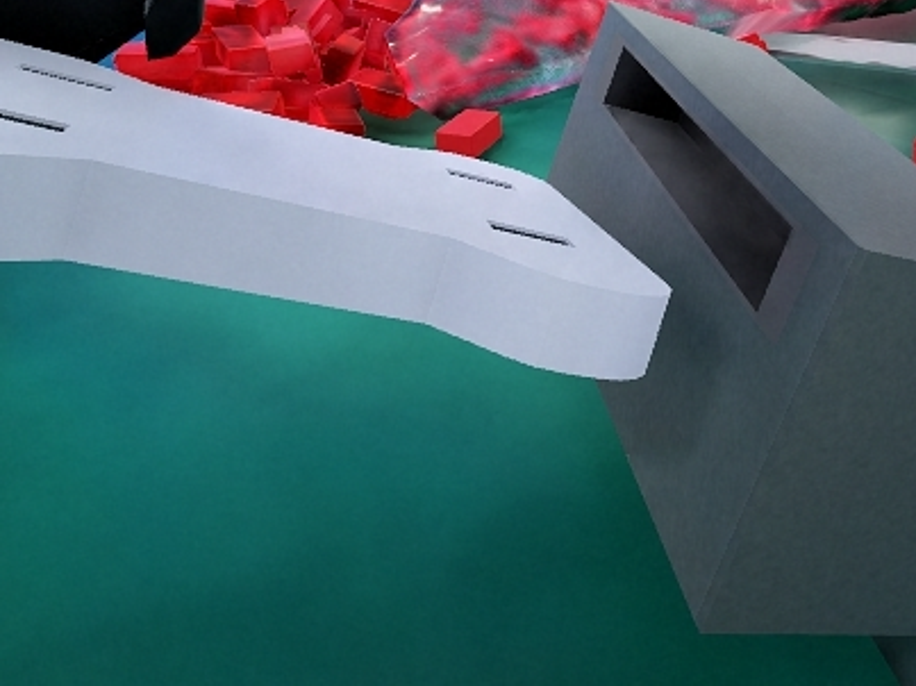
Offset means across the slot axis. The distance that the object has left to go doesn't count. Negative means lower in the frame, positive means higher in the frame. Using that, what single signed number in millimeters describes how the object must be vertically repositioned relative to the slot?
+17.5 mm

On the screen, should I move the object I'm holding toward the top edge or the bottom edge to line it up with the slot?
top

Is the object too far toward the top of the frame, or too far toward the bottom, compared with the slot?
Too far toward the bottom

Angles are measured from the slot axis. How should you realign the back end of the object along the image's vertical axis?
Tilt it down

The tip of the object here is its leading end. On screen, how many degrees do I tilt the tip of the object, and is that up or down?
1.8°, up

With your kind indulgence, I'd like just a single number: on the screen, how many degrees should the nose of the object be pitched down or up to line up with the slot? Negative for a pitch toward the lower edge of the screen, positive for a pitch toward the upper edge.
+1.8°

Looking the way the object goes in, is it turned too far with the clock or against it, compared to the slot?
Against it

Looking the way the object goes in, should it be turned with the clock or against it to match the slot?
With it

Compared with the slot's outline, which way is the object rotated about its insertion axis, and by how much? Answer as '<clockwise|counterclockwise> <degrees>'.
counterclockwise 11.6
